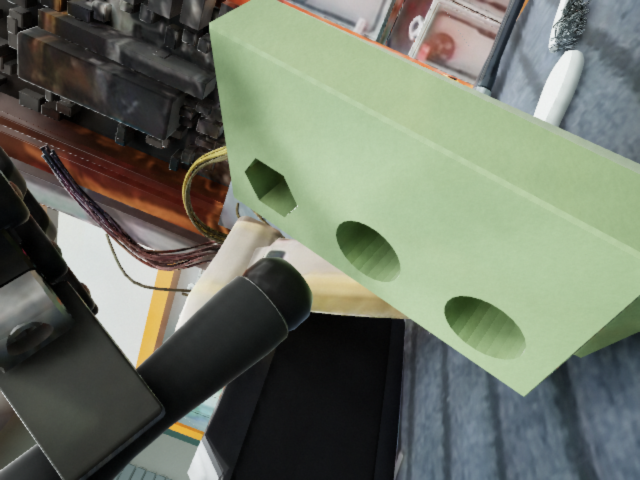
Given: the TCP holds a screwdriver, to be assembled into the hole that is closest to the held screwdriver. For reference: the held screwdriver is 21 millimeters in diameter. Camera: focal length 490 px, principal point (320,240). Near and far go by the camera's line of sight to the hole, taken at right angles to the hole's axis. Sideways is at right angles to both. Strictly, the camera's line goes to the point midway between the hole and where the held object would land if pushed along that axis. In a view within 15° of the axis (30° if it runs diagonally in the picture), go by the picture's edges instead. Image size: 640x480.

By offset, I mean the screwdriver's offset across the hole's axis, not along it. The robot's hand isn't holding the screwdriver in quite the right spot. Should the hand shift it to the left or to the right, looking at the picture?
It should shift it to the right.
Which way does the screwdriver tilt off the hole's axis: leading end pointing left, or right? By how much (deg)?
right, 5°
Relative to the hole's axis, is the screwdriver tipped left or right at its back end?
left
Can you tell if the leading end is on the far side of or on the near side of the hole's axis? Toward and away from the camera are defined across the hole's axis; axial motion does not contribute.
far side
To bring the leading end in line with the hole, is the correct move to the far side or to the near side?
near side
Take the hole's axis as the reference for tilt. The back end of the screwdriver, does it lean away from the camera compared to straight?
Yes
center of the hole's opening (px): (367,252)
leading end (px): (297,276)
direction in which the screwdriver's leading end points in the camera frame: [0.71, -0.58, 0.41]
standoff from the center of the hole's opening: 17.7 mm
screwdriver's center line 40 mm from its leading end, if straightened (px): (189,384)
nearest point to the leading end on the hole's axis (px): (328,293)
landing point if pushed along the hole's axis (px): (335,238)
